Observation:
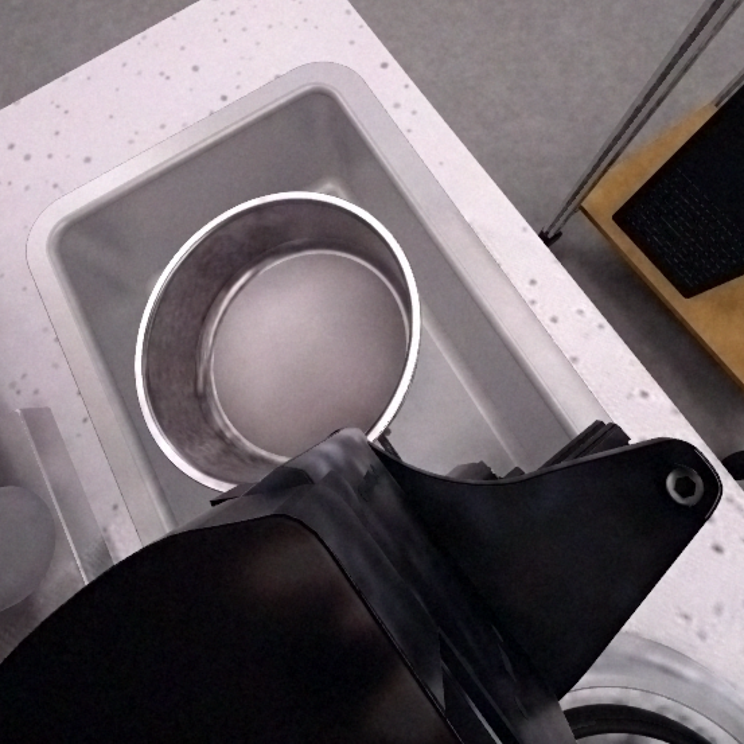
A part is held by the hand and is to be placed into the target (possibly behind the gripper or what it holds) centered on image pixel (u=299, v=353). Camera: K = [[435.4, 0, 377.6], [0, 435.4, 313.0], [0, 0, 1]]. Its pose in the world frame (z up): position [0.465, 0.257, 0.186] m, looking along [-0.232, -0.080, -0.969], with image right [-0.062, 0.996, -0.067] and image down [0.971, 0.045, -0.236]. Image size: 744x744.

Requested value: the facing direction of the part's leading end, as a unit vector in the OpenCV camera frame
[0.26, 0.29, 0.92]
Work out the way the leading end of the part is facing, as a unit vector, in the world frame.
[0.06, 0.20, -0.98]
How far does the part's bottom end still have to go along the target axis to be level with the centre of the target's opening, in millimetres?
25.1 mm
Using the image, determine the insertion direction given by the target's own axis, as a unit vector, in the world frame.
[0.00, 0.00, -1.00]
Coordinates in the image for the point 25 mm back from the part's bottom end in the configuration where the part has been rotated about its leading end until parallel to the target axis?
[287, 336]
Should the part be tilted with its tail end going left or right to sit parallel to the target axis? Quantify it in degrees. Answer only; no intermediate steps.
Right, 11°
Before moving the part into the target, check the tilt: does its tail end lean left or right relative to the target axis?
Left
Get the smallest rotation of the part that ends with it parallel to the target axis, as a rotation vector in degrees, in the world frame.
[-11, 3, 0]
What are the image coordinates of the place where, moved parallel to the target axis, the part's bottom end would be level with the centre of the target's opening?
[318, 358]
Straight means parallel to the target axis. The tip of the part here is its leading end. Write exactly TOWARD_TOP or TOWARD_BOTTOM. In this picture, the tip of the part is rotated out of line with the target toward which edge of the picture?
TOWARD_BOTTOM
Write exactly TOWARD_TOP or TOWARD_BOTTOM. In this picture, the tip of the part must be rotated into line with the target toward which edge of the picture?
TOWARD_TOP
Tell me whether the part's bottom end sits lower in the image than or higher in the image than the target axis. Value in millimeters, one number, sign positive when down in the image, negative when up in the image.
2.2
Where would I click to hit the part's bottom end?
[305, 349]
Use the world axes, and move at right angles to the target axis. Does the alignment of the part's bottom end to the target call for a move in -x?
Yes
